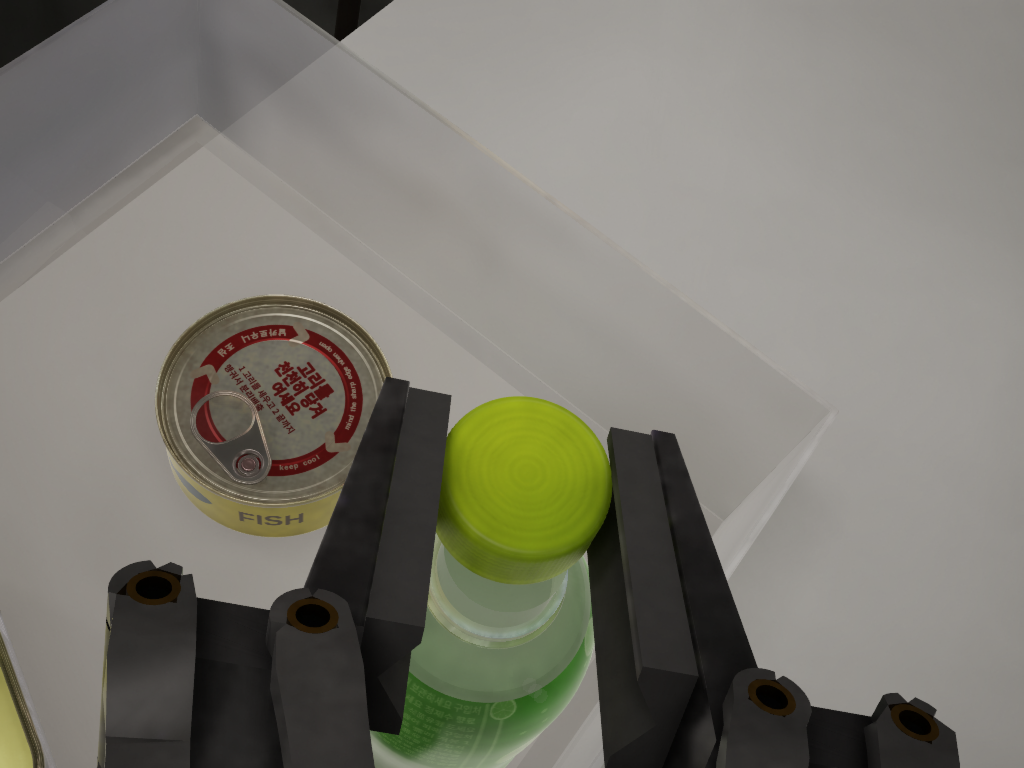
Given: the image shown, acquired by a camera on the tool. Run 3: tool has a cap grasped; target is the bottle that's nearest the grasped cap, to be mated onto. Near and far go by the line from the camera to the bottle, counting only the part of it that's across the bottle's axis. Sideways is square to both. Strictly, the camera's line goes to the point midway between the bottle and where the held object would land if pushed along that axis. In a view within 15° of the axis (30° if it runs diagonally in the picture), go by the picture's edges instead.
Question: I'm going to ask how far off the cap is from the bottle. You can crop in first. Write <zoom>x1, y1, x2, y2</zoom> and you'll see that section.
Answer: <zoom>270, 310, 630, 670</zoom>
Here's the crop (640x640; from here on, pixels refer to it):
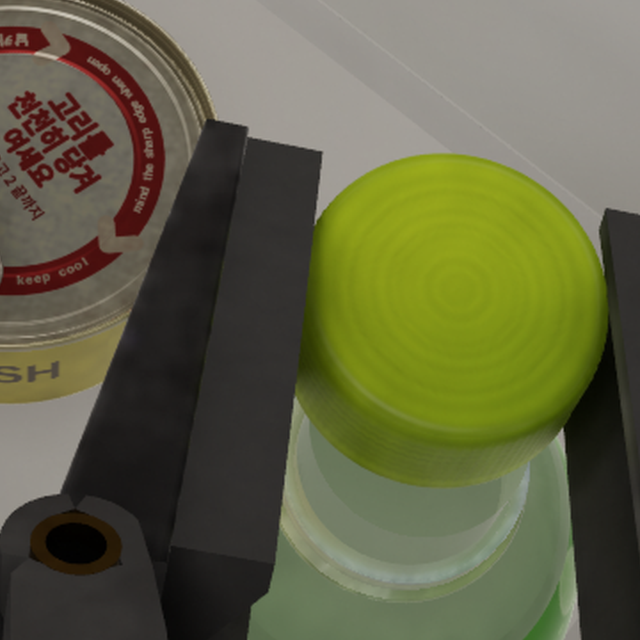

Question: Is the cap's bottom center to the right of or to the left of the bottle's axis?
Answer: left

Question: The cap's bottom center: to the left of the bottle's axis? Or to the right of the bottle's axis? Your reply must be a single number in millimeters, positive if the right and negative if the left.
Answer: -3.0

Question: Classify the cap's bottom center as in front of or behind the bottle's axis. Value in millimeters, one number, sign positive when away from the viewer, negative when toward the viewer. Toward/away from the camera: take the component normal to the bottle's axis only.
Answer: -3.1

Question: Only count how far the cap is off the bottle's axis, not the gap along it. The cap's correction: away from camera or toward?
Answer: Away from the camera.

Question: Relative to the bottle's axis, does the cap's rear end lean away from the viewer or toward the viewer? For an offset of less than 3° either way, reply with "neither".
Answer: neither
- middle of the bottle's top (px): (421, 426)
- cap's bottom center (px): (434, 339)
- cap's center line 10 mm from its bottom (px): (452, 301)
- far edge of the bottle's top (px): (468, 333)
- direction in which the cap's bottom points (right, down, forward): [-0.17, 0.45, 0.88]
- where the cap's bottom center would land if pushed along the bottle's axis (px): (386, 437)
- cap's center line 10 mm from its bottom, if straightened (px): (452, 301)
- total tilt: 0°
